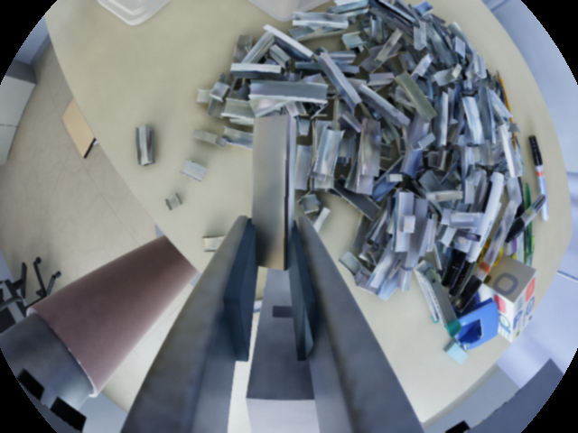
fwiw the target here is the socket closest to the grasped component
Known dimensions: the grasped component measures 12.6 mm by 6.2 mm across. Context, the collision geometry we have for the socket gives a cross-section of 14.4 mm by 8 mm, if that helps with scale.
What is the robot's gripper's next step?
Twist the grasped component 21° counterclockwise, as seen from its rear end. Move the grasped component 8 mm right. Then slide it straight in.

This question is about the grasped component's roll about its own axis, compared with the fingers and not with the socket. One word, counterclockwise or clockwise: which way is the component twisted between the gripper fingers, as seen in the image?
clockwise

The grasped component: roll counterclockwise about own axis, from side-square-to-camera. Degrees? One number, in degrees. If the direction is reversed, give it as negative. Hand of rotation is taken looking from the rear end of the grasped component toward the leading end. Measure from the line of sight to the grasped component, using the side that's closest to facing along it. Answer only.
-24
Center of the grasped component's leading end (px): (272, 264)
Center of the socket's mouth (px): (291, 311)
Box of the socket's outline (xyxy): [271, 305, 311, 317]
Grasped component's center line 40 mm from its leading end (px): (273, 144)
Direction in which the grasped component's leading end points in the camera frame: [-0.02, 0.99, 0.15]
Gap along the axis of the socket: 19 mm
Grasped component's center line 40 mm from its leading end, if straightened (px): (275, 144)
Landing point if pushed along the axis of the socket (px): (271, 311)
